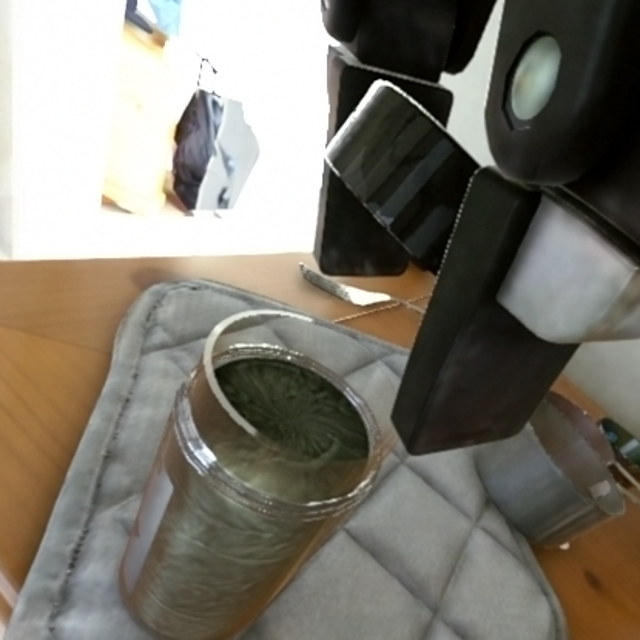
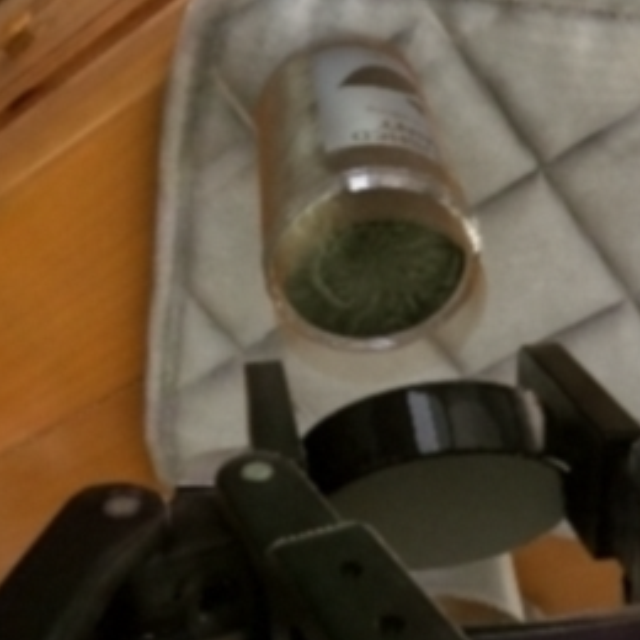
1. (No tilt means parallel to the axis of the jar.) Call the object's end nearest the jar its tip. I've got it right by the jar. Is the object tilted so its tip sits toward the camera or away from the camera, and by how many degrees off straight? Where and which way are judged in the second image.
Tip toward the camera, 15°

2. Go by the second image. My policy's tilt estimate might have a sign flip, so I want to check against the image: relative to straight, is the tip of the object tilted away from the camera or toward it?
The tip is tilted toward the camera.

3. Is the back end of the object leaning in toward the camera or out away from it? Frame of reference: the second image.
away

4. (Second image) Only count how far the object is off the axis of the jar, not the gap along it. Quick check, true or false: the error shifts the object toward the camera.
False

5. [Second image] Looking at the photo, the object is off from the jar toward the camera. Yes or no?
No

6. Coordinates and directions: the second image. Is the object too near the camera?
No

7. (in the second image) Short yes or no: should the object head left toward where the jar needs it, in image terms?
Yes

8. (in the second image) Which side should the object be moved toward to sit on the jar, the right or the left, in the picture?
left

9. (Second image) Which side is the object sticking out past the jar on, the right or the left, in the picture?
right
